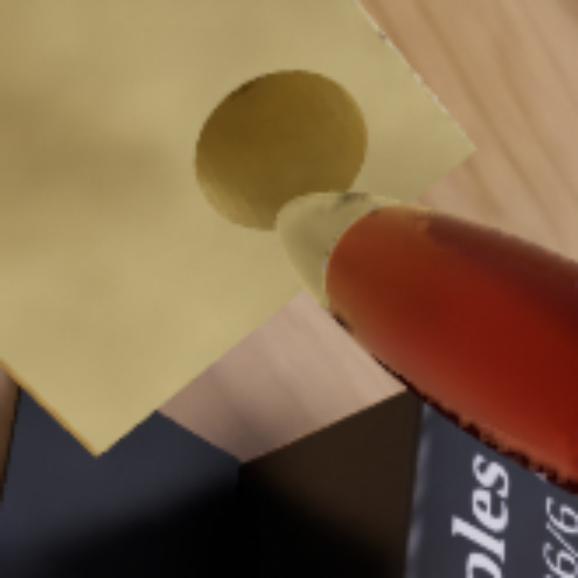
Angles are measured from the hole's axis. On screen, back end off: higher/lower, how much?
Higher, 10°
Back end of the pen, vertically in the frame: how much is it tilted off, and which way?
10°, up
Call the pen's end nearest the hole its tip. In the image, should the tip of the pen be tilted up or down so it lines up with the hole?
up
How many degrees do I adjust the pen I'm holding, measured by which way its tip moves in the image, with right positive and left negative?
10°
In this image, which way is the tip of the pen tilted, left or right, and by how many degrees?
Left, 10 degrees
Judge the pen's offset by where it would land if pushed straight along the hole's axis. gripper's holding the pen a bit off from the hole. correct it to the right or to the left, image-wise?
to the right
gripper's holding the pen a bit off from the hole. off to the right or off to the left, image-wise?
to the left
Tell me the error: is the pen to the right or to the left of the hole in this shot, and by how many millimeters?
To the left, 1 millimeter
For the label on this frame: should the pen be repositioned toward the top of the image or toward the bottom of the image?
Top
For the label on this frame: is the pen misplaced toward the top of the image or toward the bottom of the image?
Bottom
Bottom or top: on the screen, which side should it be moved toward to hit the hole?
top
